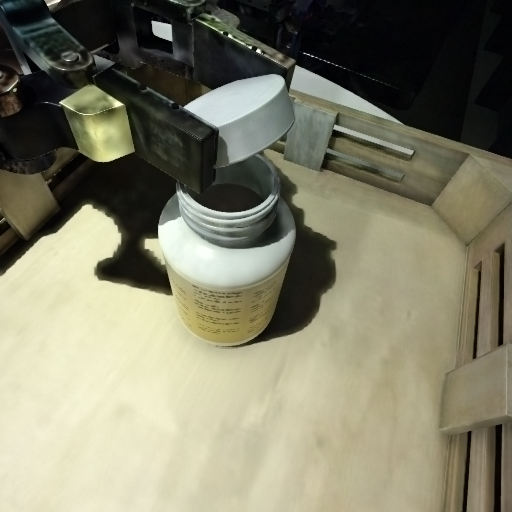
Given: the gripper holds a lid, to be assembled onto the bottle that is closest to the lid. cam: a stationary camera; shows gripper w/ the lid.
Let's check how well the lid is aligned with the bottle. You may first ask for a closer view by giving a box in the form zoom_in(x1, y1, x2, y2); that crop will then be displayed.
zoom_in(110, 10, 360, 260)
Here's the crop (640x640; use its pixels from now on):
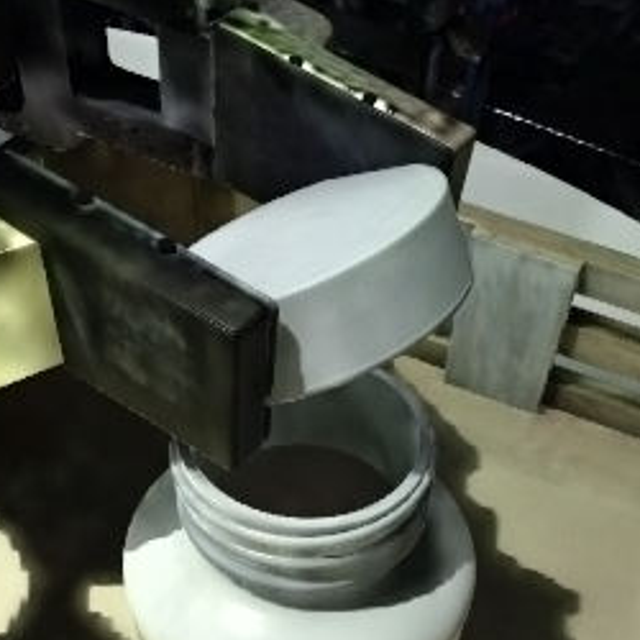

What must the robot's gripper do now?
Tilt the lid's rear end 23.5 degrees right and 15.3 degrees closer to the camera, pivoting on its leading end. Move the lid 2 mm left and 8 mm closer to the camera. Then push it straight on.

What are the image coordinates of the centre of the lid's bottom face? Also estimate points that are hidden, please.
(325, 323)

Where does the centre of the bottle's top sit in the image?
(307, 431)

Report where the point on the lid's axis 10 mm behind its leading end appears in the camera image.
(296, 248)

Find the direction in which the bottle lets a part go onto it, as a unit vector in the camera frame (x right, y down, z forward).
[-0.08, 0.56, 0.83]

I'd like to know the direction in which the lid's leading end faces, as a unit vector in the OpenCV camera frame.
[0.33, 0.71, 0.63]

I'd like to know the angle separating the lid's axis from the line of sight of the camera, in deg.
70.0 degrees

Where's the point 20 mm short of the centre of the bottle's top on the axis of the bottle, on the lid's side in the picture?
(311, 304)

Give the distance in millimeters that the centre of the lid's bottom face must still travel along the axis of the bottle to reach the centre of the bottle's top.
11 mm

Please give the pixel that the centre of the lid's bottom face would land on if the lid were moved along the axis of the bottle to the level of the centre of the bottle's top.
(322, 390)
